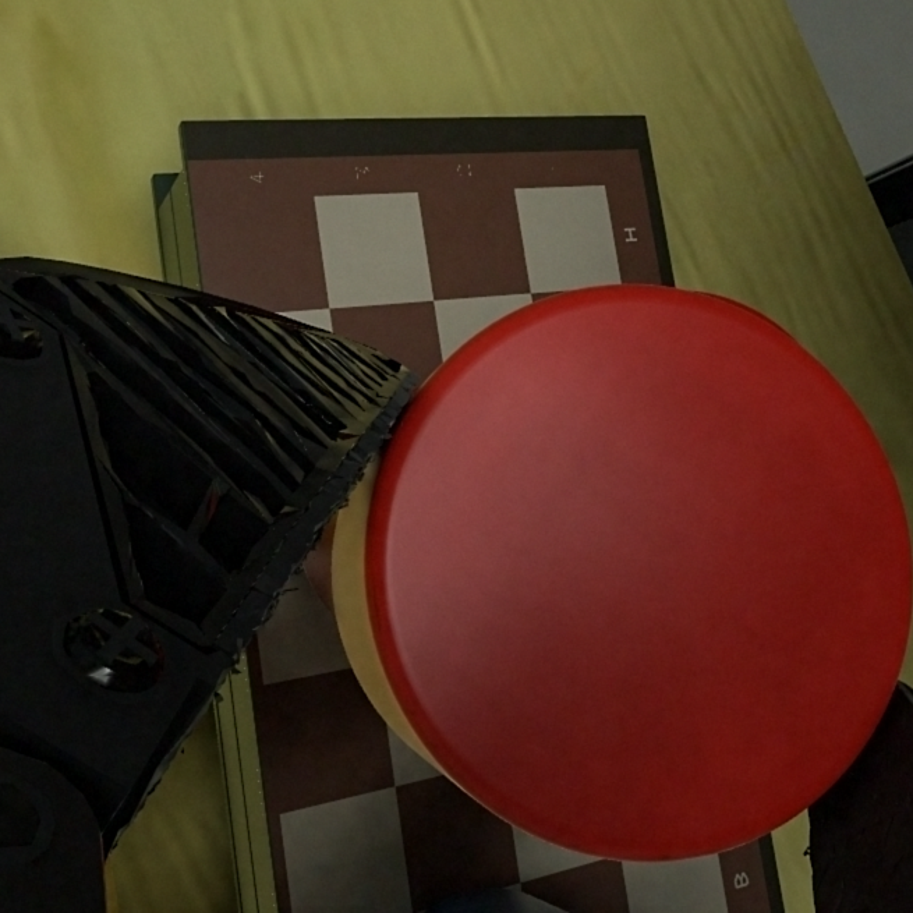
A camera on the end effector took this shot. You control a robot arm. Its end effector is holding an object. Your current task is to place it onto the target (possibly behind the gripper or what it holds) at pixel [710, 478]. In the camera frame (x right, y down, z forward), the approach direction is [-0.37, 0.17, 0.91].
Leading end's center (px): (549, 569)
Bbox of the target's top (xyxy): [535, 289, 866, 678]
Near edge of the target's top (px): (536, 499)
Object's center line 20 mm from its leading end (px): (599, 565)
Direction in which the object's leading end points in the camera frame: [-0.17, 0.17, 0.97]
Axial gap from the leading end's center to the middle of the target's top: 6.6 mm
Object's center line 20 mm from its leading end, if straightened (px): (635, 563)
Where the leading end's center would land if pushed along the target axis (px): (525, 570)
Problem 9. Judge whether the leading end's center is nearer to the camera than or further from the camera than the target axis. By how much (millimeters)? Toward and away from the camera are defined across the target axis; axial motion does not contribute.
30.1 mm nearer
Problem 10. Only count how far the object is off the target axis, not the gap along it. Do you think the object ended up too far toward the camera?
Yes
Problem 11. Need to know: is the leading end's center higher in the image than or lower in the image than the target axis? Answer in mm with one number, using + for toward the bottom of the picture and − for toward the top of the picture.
8.9
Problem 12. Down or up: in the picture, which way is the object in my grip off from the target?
down
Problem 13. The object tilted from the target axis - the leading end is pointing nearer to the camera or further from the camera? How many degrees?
12° further
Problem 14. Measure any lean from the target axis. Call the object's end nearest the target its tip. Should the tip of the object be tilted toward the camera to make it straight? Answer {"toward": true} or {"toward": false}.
{"toward": true}
